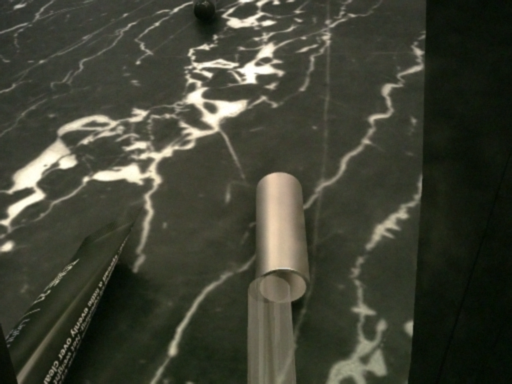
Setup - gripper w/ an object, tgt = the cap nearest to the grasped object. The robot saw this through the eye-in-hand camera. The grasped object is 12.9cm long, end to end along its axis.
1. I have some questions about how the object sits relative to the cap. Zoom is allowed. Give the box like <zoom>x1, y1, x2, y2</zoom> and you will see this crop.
<zoom>180, 234, 330, 384</zoom>
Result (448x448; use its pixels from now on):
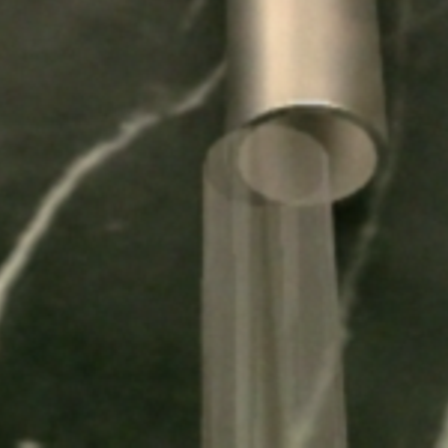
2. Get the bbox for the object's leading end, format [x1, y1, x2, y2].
[203, 124, 329, 206]
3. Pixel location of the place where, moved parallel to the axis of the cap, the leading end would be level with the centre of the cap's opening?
(266, 141)
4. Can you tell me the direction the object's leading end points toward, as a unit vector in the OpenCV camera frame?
[0.00, -0.66, 0.76]
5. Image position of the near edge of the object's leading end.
(264, 124)
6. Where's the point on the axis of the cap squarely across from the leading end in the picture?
(308, 184)
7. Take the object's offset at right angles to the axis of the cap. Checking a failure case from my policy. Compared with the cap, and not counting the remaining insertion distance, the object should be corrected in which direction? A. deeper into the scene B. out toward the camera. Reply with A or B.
A
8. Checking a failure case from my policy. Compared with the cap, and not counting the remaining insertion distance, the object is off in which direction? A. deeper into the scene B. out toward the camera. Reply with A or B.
B
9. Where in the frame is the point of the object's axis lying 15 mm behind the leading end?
(270, 319)
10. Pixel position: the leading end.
(266, 166)
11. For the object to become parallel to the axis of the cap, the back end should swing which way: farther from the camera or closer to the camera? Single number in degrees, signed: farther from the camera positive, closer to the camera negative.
-1
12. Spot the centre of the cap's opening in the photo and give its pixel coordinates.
(307, 160)
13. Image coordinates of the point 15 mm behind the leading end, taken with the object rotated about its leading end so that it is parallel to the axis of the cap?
(268, 316)
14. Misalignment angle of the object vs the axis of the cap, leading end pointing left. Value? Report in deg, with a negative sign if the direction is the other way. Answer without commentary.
1
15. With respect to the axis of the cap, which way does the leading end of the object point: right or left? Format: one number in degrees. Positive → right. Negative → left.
-1
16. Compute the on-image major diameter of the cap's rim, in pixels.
138
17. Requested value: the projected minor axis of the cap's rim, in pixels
92
